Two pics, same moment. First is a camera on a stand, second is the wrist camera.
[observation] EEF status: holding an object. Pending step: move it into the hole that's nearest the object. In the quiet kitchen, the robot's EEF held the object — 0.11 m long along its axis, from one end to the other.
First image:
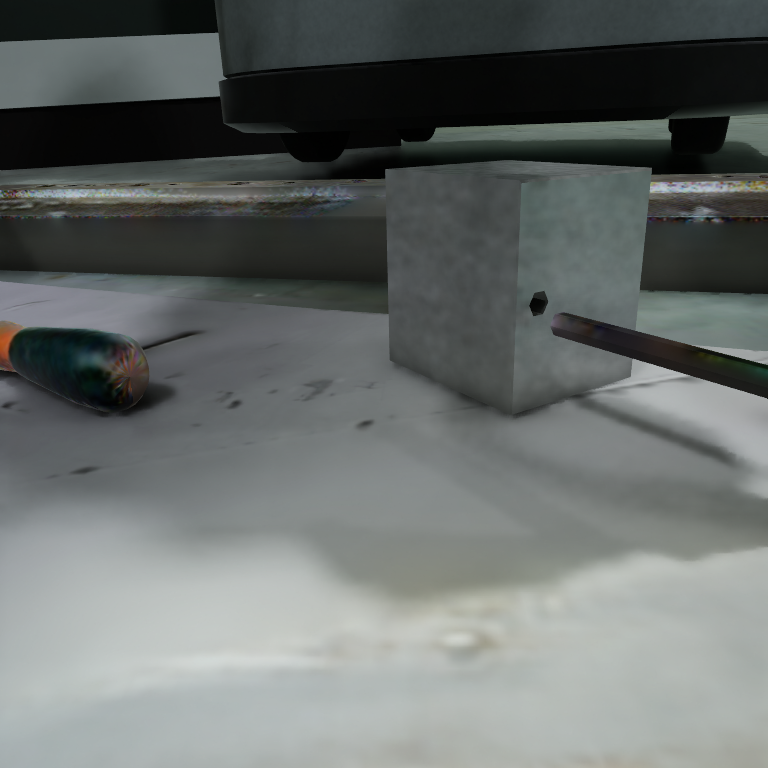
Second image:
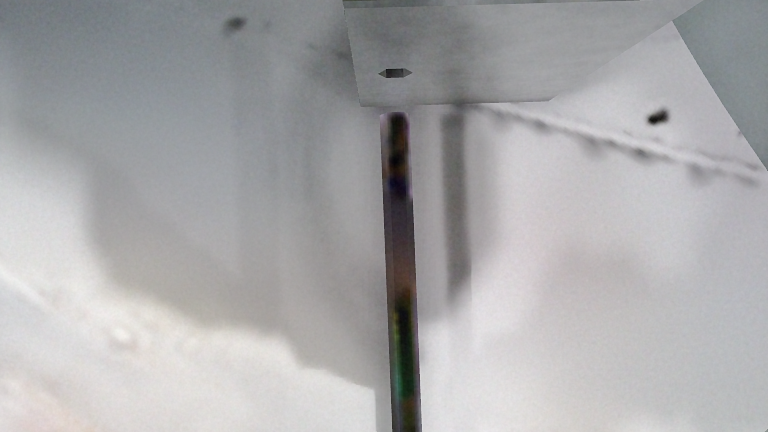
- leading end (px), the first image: (558, 323)
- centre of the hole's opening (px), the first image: (538, 303)
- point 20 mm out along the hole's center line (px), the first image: (608, 322)
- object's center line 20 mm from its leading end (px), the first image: (632, 344)
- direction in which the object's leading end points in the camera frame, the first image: [-0.56, -0.27, 0.78]
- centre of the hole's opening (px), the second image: (395, 73)
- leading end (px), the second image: (394, 114)
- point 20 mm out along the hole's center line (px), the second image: (399, 188)
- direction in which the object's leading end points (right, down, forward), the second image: [-0.04, -1.00, 0.00]
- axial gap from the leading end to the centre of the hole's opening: 6.5 mm
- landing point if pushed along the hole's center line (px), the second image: (393, 78)
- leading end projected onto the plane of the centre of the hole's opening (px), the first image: (537, 317)
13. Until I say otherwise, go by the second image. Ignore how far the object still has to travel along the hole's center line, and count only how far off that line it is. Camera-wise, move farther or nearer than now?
Nearer
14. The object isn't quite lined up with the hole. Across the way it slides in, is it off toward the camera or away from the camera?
away
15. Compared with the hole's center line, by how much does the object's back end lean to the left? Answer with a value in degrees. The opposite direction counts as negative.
0
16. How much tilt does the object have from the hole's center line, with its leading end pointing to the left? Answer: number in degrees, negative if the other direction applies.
0
